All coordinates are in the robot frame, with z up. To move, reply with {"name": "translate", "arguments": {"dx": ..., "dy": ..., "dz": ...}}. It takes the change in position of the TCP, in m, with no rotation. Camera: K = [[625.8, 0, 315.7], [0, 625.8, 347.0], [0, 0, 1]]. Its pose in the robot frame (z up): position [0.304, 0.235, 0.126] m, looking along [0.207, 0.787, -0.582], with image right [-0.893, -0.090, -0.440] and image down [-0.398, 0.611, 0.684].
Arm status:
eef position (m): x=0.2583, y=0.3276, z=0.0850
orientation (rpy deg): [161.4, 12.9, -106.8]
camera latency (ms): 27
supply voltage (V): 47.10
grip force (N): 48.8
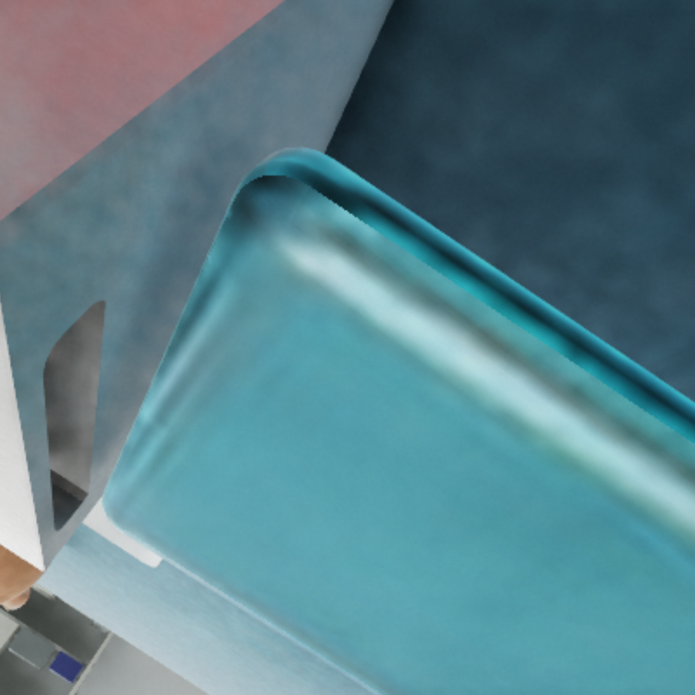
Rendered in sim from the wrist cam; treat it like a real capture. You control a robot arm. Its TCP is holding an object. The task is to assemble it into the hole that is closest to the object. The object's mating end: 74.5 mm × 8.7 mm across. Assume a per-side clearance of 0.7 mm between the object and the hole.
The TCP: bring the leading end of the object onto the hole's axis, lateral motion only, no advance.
{"name": "translate", "arguments": {"dx": 0.0060, "dy": 0.0218, "dz": 0.0075}}
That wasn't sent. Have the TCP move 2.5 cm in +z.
{"name": "translate", "arguments": {"dx": 0.0000, "dy": 0.0000, "dz": 0.0250}}
